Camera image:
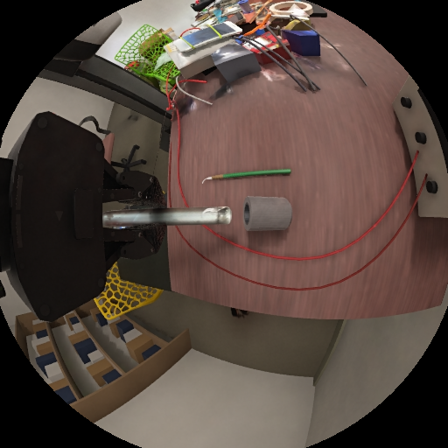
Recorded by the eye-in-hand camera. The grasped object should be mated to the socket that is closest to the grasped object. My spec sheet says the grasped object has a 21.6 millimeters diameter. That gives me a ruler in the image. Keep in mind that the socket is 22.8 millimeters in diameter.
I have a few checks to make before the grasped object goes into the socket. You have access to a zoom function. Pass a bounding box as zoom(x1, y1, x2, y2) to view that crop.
zoom(170, 160, 280, 270)
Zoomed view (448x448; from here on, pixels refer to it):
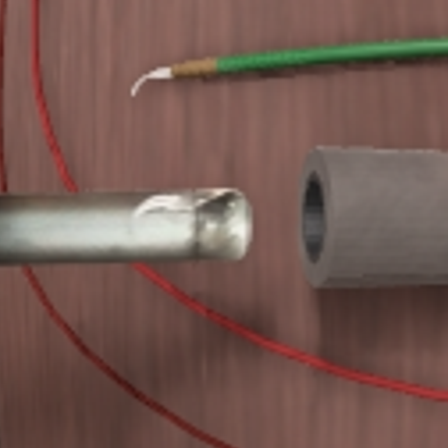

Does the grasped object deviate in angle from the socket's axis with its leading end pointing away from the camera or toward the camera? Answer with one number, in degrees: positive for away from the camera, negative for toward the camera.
1

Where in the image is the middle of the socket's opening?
(313, 217)

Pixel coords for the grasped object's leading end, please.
(247, 224)

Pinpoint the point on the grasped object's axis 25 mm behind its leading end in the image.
(165, 226)

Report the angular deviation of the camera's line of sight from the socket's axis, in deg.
75°

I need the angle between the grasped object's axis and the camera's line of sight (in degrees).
80°

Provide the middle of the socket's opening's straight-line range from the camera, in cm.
19.8 cm

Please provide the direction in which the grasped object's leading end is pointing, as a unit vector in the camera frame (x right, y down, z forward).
[0.99, -0.02, 0.14]

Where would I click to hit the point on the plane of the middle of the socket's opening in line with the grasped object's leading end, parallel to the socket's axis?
(304, 224)

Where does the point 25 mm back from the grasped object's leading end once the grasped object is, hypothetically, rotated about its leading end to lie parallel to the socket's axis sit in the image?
(165, 225)
